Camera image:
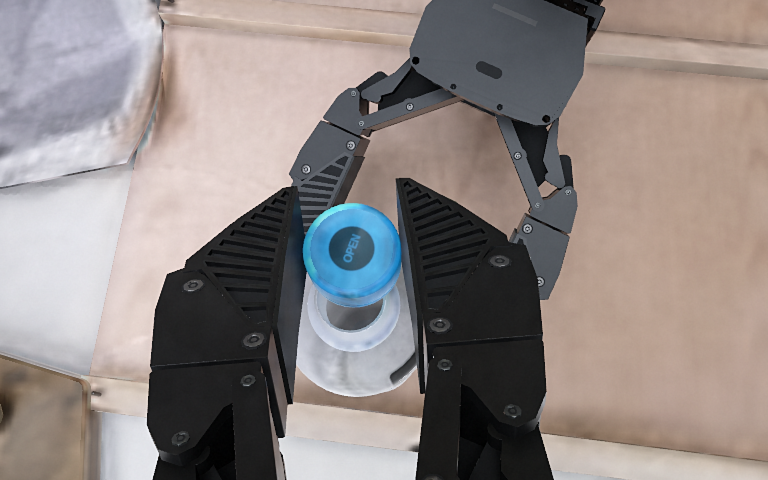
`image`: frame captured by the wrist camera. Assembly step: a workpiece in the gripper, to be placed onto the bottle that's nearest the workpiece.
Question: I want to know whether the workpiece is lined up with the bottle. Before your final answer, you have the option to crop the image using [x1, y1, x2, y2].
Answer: [240, 210, 440, 410]
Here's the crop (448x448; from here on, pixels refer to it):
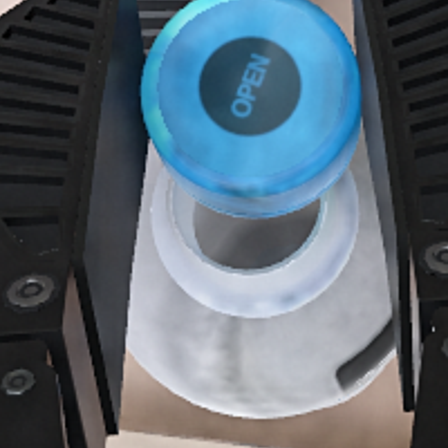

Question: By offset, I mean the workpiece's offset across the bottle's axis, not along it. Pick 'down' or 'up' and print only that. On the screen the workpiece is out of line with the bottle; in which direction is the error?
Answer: up

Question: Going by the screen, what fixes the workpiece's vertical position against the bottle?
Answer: Bring it lower

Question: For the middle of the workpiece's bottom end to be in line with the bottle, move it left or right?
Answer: left

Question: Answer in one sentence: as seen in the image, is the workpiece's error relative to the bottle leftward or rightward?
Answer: Its error is rightward.
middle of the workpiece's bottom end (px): (256, 114)
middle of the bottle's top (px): (248, 197)
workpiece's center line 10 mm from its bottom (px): (252, 98)

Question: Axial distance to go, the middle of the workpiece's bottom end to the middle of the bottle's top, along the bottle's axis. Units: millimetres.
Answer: Unclear when looking along the axis: about 0 to 12 mm. A side view would help.
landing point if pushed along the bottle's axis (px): (258, 122)
